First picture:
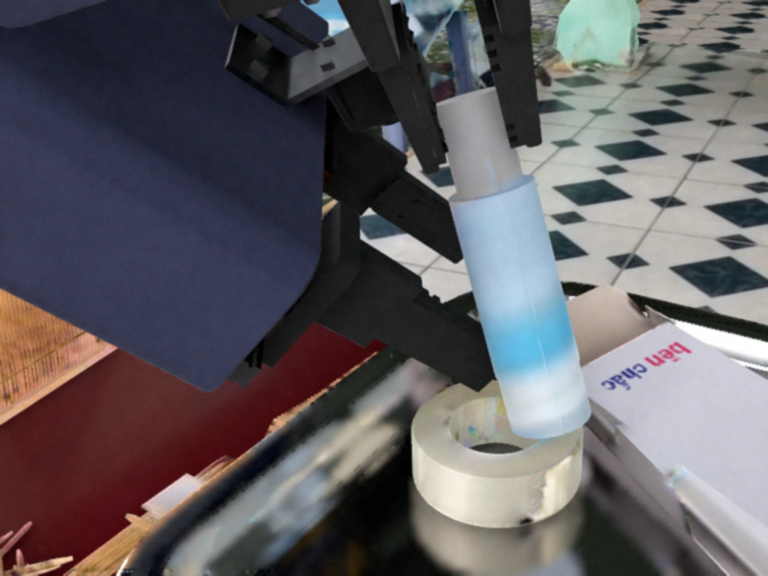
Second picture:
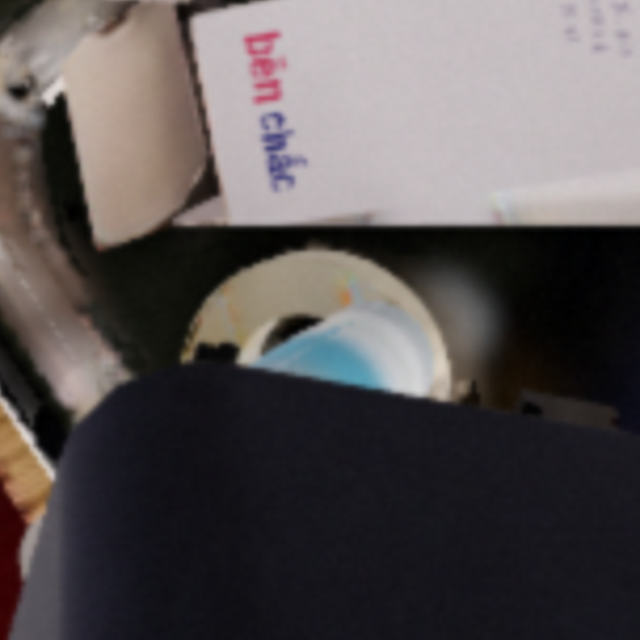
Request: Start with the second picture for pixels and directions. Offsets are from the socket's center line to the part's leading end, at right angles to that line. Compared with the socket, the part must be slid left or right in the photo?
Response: Left

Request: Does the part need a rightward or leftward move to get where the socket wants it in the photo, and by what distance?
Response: Leftward, 16 mm

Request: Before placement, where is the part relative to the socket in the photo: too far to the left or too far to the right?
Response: It's too far to the right.

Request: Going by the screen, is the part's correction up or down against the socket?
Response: The correction is down on the screen.

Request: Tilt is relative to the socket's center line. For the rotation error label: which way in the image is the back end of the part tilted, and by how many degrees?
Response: Left, 15°

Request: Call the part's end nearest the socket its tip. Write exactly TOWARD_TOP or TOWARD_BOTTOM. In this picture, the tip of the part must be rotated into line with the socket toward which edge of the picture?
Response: TOWARD_BOTTOM

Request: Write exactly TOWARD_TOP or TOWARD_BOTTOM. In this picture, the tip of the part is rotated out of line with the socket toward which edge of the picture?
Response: TOWARD_TOP

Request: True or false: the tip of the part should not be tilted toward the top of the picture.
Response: True
